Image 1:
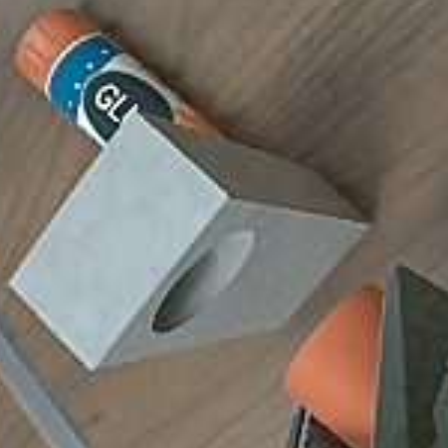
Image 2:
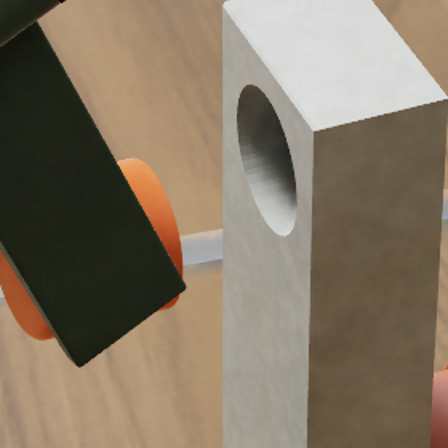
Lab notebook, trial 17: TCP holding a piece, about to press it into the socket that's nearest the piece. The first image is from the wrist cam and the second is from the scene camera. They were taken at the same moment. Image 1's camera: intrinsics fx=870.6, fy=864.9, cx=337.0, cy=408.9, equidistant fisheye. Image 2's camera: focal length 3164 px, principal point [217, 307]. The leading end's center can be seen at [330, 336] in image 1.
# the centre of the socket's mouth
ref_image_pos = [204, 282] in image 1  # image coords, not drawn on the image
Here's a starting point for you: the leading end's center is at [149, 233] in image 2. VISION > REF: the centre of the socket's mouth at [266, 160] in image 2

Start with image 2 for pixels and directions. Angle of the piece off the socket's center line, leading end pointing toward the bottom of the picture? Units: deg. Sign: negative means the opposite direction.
0
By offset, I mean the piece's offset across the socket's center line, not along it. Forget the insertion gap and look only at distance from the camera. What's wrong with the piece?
Too close to the camera.
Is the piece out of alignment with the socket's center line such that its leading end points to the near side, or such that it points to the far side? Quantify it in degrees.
5° to the far side
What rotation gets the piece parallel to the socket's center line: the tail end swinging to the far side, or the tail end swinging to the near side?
far side
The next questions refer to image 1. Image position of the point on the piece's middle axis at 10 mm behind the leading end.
[368, 369]
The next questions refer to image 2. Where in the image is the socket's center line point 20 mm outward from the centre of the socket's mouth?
[163, 185]
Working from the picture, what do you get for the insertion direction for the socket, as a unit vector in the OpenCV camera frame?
[0.93, -0.24, 0.29]
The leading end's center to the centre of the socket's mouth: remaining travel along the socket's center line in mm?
26.1 mm
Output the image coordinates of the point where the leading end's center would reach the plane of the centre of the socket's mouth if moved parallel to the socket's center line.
[286, 199]
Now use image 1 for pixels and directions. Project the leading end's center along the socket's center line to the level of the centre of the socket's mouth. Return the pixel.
[236, 248]
